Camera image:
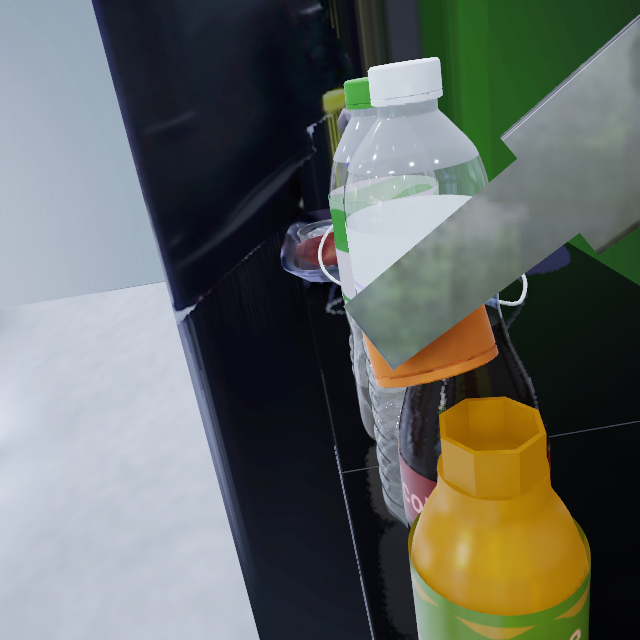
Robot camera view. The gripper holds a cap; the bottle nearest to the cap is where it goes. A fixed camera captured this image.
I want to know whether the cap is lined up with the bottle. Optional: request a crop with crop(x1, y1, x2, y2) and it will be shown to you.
crop(300, 190, 630, 520)
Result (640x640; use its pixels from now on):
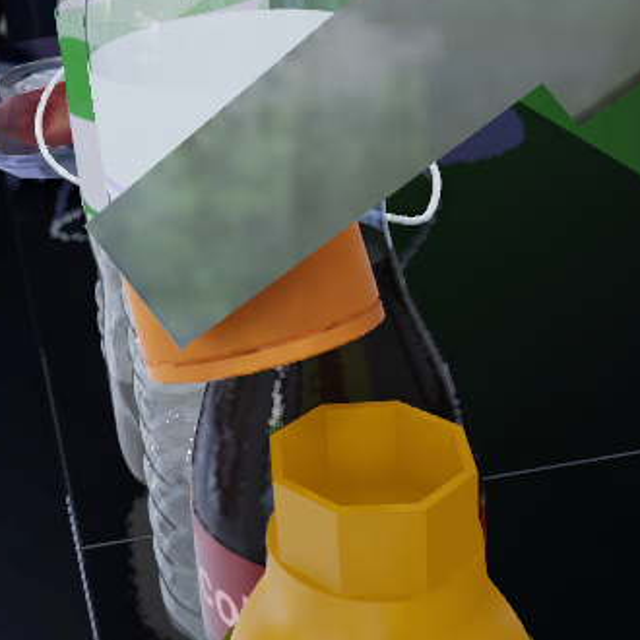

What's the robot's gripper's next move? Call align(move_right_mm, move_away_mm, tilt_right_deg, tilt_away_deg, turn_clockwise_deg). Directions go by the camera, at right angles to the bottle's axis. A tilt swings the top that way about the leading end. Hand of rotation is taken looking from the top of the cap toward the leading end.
align(12.5, -8.8, 12, -19, 0)

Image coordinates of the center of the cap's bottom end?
(265, 348)

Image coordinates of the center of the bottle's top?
(368, 453)

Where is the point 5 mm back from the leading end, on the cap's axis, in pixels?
(255, 313)

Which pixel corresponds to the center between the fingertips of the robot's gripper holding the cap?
(189, 251)

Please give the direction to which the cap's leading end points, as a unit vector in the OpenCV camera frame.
[0.28, 0.96, 0.04]

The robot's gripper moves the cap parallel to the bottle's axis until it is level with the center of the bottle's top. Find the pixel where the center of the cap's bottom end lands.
(271, 419)

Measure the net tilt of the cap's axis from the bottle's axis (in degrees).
21.9 deg
